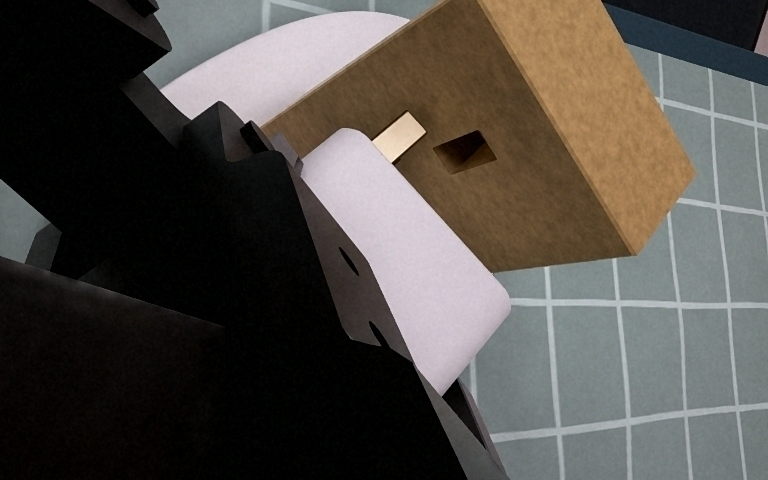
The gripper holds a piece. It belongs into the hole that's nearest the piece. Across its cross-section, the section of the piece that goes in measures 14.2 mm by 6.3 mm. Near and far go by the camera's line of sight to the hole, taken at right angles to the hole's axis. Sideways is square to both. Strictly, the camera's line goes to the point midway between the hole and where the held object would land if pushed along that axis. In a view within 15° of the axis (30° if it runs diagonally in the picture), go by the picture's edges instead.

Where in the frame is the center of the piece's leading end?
x=403, y=135
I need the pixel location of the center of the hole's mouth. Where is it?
x=463, y=153
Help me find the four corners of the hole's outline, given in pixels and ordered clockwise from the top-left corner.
x=431, y=147, x=478, y=129, x=497, y=159, x=450, y=175
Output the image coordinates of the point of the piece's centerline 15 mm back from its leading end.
x=356, y=176
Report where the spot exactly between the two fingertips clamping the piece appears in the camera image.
x=330, y=306
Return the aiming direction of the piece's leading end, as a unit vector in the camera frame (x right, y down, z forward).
[0.62, -0.60, 0.50]
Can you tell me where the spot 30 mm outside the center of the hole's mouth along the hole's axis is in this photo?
x=367, y=244
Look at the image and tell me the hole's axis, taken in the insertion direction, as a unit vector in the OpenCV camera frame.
[0.63, -0.60, 0.49]
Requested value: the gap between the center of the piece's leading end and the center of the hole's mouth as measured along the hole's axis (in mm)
3.7
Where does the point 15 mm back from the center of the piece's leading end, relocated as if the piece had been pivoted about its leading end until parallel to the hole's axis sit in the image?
x=355, y=176
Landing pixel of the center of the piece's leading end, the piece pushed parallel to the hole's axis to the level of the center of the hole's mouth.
x=414, y=126
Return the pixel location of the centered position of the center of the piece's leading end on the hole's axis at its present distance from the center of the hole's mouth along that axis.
x=452, y=163
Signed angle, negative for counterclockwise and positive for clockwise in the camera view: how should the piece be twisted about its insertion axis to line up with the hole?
13.2°
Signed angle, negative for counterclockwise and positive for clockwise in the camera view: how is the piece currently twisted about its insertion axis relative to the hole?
-13.2°
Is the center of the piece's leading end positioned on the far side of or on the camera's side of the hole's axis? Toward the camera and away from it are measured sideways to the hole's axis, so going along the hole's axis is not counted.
far side
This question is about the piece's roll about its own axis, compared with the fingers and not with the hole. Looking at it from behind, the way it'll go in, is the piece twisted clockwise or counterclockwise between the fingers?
counterclockwise
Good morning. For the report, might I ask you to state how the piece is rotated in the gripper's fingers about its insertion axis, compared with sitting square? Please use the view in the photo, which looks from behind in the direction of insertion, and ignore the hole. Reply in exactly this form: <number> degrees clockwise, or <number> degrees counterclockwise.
13.1 degrees counterclockwise
